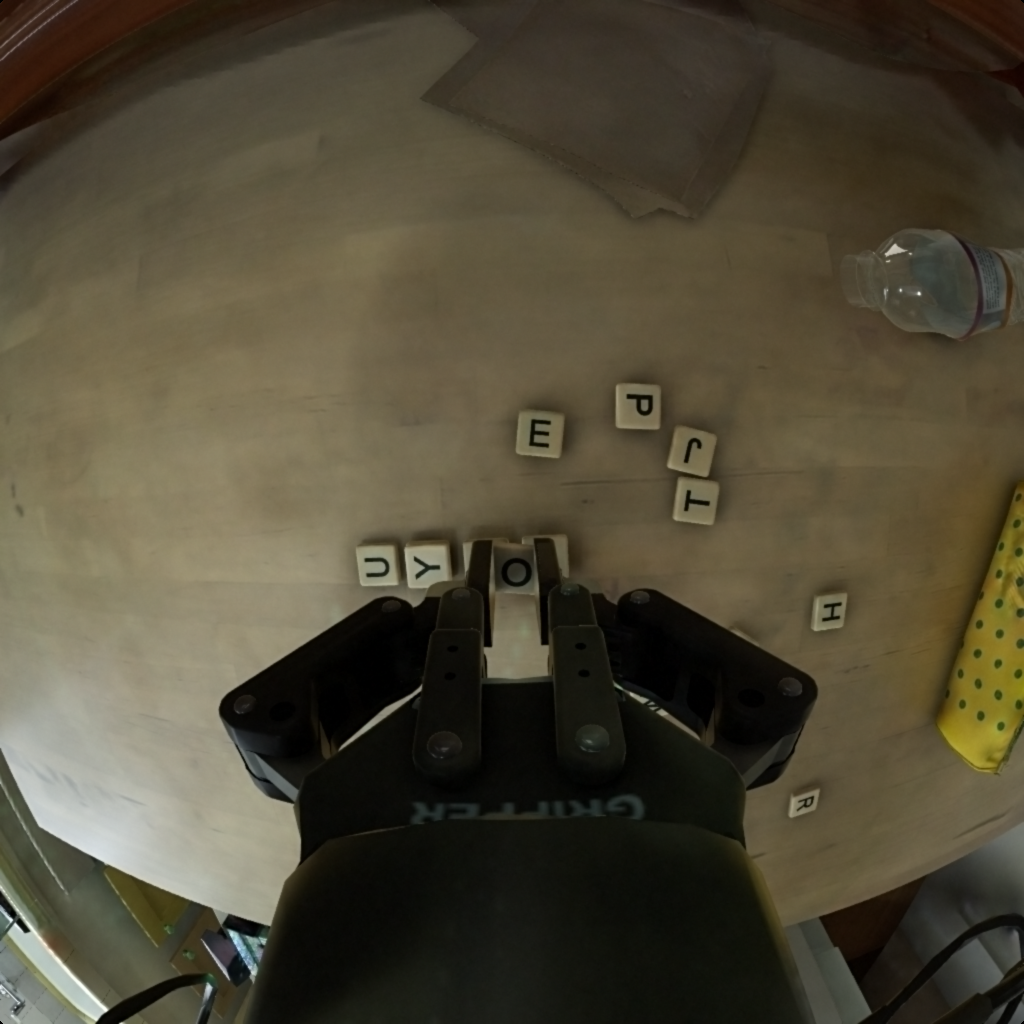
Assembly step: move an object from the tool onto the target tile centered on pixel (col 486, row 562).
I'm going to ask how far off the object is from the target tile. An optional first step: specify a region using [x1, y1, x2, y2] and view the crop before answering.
[450, 450, 620, 620]
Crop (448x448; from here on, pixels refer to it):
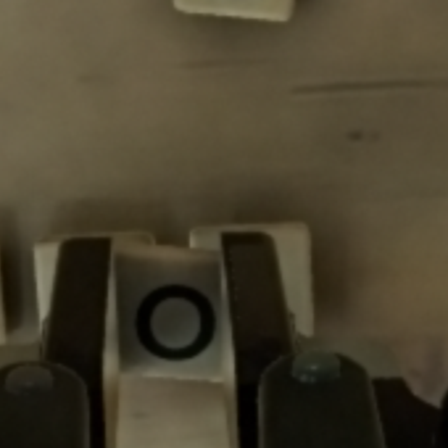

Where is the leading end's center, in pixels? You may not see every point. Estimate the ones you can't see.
(174, 306)

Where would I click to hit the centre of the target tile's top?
(95, 296)

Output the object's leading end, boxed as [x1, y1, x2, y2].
[103, 240, 248, 369]

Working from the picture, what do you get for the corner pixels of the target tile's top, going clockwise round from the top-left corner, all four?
(31, 240), (151, 234), (159, 351), (41, 356)

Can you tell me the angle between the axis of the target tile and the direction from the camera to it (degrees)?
15°

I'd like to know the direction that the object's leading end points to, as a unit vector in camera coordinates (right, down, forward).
[0.03, -0.37, 0.93]

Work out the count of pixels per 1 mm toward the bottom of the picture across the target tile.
6.1

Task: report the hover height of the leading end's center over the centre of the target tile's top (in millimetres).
23 mm

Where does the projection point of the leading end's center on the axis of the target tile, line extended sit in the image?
(79, 336)

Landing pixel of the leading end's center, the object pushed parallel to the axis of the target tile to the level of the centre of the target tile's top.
(180, 269)

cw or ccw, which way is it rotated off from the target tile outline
cw

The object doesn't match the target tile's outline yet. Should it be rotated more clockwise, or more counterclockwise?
It should be rotated more counterclockwise.

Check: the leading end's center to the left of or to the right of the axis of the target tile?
Right

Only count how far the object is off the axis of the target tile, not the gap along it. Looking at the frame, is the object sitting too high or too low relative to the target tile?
Too high

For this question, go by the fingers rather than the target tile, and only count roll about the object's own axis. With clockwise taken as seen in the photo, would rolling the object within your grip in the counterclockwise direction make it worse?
No

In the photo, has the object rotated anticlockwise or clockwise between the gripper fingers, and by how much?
It has rotated 6° clockwise between the fingers.

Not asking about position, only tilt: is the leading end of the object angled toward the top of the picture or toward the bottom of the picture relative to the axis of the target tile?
Up

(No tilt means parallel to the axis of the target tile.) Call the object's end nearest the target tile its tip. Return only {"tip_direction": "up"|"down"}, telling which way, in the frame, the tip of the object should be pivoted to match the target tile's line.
{"tip_direction": "down"}
